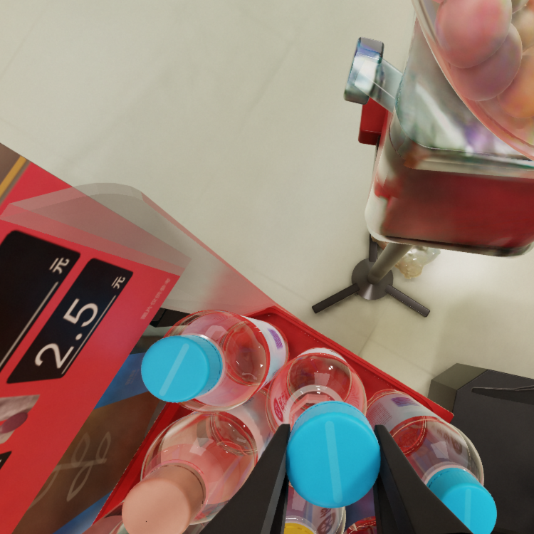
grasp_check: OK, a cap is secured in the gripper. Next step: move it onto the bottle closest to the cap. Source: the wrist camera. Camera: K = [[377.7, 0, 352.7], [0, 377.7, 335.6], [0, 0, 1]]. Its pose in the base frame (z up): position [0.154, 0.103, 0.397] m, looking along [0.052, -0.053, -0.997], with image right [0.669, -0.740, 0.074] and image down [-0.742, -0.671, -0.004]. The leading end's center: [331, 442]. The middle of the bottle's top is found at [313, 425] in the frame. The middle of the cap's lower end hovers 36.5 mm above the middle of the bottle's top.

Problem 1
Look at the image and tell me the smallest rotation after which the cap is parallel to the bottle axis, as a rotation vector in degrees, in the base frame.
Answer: [0, 0, 0]
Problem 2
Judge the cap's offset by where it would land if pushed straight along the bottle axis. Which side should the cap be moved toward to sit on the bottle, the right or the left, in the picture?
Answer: left
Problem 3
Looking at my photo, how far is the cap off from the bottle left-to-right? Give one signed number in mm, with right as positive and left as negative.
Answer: +7 mm
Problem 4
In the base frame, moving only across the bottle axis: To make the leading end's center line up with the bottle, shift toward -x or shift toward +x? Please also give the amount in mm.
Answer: -x, 7 mm
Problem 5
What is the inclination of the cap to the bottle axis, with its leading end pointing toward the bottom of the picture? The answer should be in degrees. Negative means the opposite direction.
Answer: 0.1
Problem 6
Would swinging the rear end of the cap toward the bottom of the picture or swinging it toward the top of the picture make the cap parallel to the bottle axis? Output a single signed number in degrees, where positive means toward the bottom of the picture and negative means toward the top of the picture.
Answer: 0.1
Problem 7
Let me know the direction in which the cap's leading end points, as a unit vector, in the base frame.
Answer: [-0.01, 0.01, -1.00]
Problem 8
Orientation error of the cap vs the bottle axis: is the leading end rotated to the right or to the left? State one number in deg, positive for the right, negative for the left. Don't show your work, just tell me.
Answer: -0.5
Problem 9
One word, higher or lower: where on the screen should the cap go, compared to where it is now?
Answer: lower
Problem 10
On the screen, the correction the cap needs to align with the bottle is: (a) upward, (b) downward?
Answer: (b) downward
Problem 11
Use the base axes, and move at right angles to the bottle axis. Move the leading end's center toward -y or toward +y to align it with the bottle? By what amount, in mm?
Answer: +y, 4 mm
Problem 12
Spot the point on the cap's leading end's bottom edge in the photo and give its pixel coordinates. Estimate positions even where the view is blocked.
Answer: [331, 485]
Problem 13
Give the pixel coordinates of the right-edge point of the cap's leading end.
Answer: [373, 441]
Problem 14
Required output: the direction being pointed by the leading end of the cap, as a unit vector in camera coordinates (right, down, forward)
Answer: [-0.08, 0.01, 1.00]
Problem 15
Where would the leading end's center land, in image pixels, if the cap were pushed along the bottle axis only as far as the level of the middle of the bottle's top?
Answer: [330, 420]
